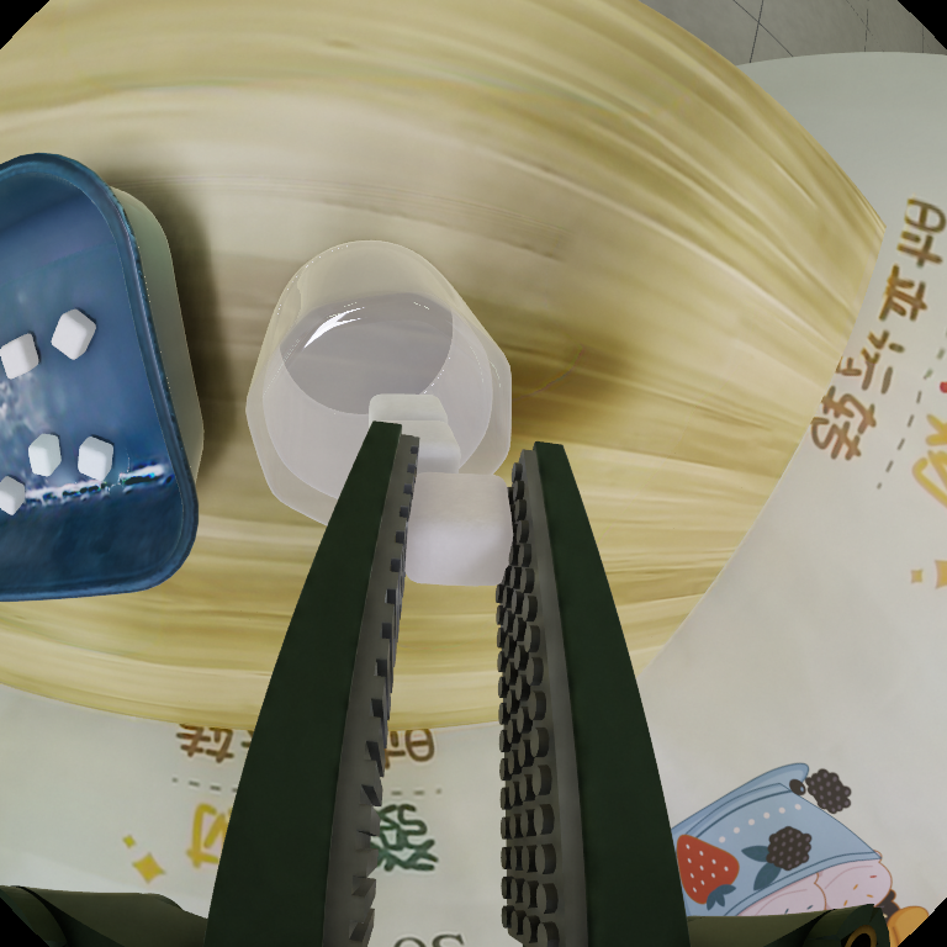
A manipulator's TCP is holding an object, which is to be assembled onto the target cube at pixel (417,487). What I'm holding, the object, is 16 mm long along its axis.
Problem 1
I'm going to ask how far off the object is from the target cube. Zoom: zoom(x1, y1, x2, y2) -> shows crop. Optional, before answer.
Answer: zoom(300, 370, 560, 630)
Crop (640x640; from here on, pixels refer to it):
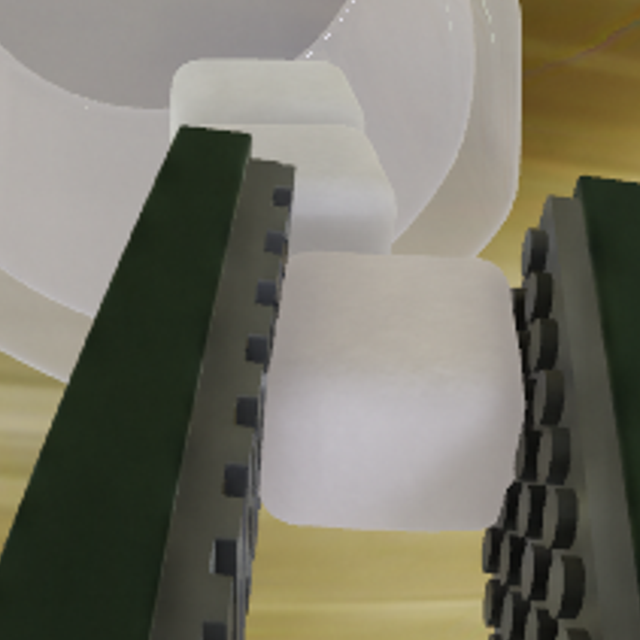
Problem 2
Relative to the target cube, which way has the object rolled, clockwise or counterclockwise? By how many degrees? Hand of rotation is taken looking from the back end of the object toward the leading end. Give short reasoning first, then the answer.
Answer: Across its leading end, its midline runs from (281, 309) to (498, 318)
Matched to the target cube, that would run from (281, 301) to (497, 326)
So it's rolled about 5° counterclockwise
Answer: Counterclockwise, 5°
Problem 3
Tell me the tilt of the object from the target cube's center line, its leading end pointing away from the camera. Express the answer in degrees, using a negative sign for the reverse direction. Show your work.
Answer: If it were straight, the object would be seen about 39° from end-on
It's seen about 36° from end-on
Its back end leans 39 - 36 = 3° toward the camera, so its leading end points away from the camera
Answer: 3
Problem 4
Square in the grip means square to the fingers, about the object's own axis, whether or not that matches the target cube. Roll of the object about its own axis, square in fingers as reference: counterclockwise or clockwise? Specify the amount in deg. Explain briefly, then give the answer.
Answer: Across its leading end, its midline runs from (281, 309) to (498, 318)
Square in the fingers, that would run from (281, 301) to (497, 326)
So it's rolled about 5° counterclockwise
Answer: Counterclockwise, 5°
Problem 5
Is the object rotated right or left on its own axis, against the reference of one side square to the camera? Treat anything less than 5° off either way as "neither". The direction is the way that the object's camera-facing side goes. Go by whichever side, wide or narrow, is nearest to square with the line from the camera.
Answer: neither
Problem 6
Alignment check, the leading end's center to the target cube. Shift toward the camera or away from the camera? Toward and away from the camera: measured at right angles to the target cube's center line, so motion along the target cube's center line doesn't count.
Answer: Toward
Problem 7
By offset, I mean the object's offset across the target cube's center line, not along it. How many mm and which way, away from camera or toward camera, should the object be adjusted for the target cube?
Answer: 1.6 mm toward the camera.
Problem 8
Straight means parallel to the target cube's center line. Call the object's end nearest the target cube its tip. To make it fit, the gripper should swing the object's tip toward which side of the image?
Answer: Left
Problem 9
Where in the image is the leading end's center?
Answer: (390, 314)
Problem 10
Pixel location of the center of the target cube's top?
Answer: (289, 289)
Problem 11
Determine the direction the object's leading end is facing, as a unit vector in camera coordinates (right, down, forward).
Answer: [-0.02, -0.55, 0.84]
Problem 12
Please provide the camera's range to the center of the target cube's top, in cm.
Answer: 7.9 cm
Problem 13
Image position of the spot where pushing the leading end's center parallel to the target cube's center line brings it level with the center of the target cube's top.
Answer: (375, 278)
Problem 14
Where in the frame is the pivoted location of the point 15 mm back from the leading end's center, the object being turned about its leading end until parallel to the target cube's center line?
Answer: (449, 457)
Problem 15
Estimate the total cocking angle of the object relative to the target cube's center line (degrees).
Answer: 15°
